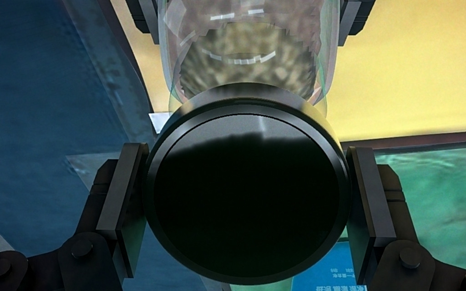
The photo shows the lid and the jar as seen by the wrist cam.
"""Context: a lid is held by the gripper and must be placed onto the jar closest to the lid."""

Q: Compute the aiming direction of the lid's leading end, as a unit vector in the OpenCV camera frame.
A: [0.05, -0.37, 0.93]
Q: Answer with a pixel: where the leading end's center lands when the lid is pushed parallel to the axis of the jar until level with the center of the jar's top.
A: [248, 94]
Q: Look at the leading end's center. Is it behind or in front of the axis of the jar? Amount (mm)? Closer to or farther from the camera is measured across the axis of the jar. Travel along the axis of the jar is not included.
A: In front, 0.4 mm
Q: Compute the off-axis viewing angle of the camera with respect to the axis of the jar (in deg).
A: 43°
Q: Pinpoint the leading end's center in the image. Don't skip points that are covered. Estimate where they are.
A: [246, 175]
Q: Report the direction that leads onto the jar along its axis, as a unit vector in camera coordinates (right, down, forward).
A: [0.03, -0.76, 0.65]
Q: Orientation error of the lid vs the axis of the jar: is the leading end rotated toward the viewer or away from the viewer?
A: Away
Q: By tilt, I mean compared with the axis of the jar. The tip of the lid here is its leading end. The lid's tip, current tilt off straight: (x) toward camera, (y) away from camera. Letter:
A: y
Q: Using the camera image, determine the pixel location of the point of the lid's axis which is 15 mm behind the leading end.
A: [245, 196]
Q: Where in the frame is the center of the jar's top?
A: [247, 95]
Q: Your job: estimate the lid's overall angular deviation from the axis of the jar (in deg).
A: 27°
